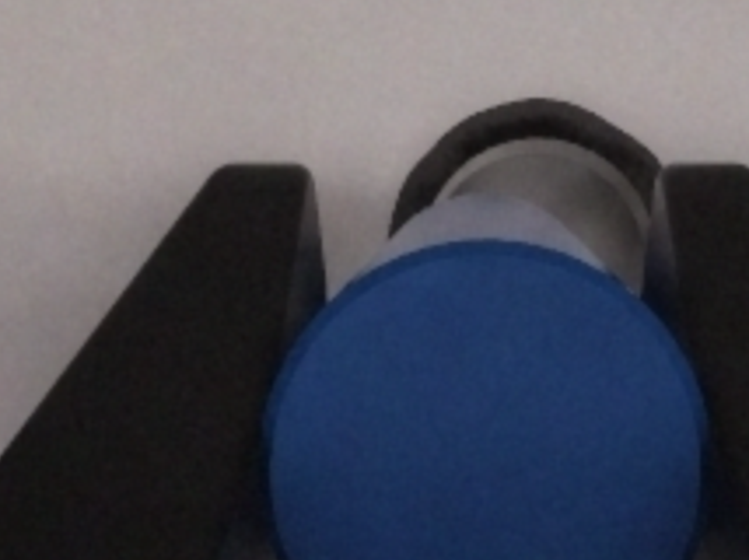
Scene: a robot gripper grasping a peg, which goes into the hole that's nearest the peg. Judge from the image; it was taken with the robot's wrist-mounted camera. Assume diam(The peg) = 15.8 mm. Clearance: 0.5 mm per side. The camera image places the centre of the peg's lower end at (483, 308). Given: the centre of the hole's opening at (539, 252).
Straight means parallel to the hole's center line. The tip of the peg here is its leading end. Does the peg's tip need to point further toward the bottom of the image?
Yes
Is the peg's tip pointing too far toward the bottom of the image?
No
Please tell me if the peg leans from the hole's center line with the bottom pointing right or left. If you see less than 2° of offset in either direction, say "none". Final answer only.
none
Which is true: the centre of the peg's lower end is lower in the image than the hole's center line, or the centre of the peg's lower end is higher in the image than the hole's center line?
Lower
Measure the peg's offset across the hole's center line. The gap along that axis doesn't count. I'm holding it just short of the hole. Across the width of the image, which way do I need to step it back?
To the right.
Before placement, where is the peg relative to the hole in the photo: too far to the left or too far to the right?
It's too far to the left.
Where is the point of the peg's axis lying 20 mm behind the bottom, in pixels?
(484, 349)
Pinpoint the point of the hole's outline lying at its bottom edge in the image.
(540, 373)
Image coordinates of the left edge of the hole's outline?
(421, 252)
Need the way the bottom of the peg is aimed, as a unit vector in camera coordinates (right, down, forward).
[-0.02, 0.03, 1.00]
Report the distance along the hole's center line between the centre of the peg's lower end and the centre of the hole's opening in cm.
Can't tell exactly when looking along the axis: probably 0.00 to 0.60 cm. A look from the side would help.
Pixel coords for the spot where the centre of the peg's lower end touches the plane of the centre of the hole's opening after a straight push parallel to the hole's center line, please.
(483, 311)
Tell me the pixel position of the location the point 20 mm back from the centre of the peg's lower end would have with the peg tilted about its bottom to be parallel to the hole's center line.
(482, 290)
